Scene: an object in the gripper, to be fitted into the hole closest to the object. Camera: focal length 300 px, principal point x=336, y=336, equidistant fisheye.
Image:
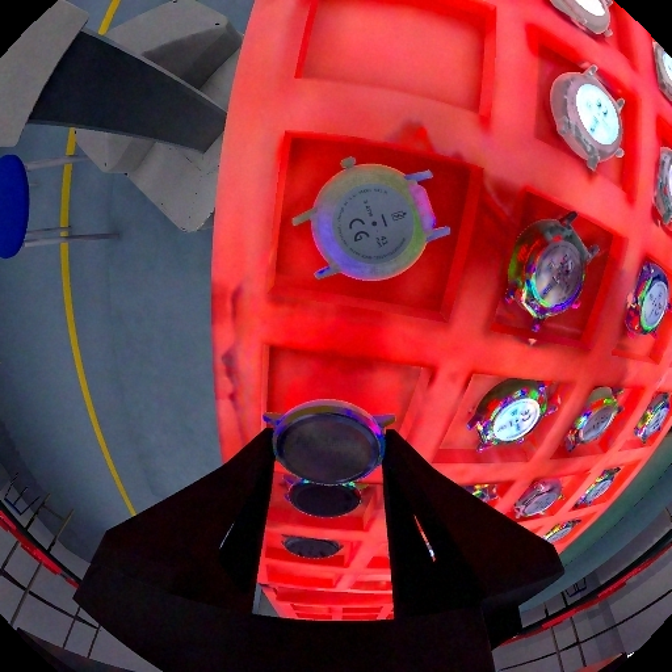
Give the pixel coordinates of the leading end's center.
x=329, y=434

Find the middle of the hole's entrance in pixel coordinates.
x=338, y=412

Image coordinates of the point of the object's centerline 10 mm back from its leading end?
x=328, y=451

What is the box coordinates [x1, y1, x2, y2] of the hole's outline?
[260, 343, 433, 462]

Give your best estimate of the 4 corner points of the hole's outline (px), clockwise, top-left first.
x=261, y=343, x=433, y=367, x=397, y=462, x=260, y=445

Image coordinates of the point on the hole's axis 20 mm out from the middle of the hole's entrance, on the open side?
x=337, y=446

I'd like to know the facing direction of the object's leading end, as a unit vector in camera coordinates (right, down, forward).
[0.03, -0.40, 0.91]

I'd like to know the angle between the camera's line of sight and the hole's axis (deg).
40

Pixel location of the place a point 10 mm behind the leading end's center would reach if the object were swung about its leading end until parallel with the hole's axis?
x=328, y=452

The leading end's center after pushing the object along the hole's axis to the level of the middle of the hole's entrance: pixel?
x=330, y=414

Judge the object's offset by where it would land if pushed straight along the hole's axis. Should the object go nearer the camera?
Yes

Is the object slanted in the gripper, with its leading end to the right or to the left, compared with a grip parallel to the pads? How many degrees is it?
2° right
